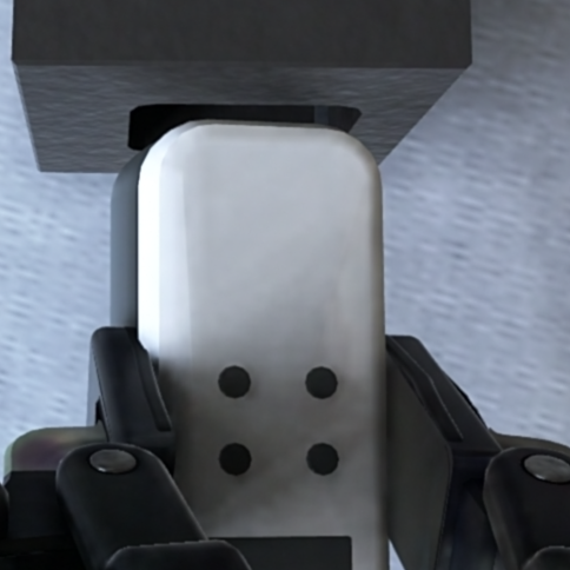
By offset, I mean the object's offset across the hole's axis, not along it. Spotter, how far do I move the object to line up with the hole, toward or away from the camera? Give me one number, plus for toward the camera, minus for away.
-16.3 mm

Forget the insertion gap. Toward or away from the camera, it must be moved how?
Away from the camera

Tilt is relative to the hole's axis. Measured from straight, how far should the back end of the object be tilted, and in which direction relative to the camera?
5°, toward the camera

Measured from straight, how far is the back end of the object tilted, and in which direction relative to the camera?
5°, away from the camera

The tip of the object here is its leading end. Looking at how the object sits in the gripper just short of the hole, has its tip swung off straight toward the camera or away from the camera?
Its tip has swung 5° toward the camera.
